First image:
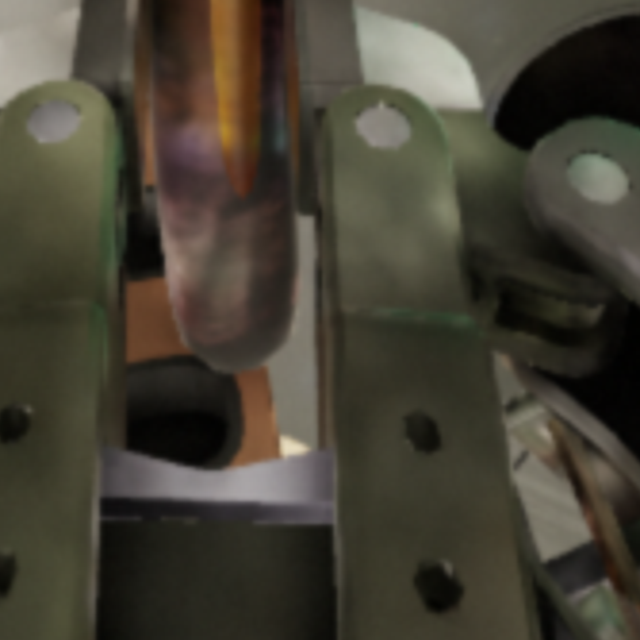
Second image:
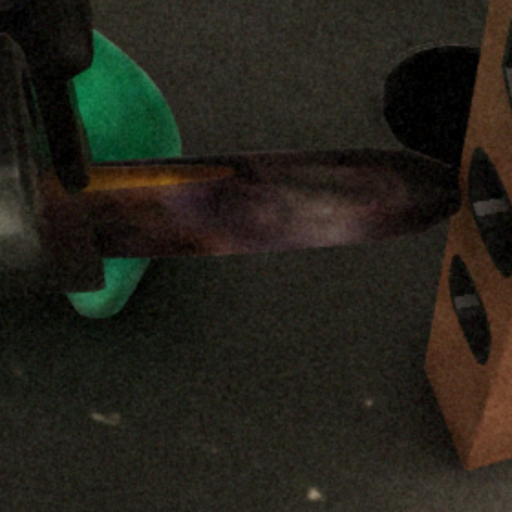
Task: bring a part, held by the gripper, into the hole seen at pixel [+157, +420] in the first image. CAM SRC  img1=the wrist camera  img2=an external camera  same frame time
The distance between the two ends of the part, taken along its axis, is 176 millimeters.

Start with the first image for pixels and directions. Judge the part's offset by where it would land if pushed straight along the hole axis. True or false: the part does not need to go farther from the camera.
True
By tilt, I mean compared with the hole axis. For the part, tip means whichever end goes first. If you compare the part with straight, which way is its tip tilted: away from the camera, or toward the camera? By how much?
Away from the camera, 2 degrees
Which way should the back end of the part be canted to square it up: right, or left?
It should be canted left.
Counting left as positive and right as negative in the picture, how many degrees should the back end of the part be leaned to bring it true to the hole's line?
6°
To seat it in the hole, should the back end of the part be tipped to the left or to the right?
left
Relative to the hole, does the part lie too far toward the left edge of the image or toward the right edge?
It lies too far toward the right edge.
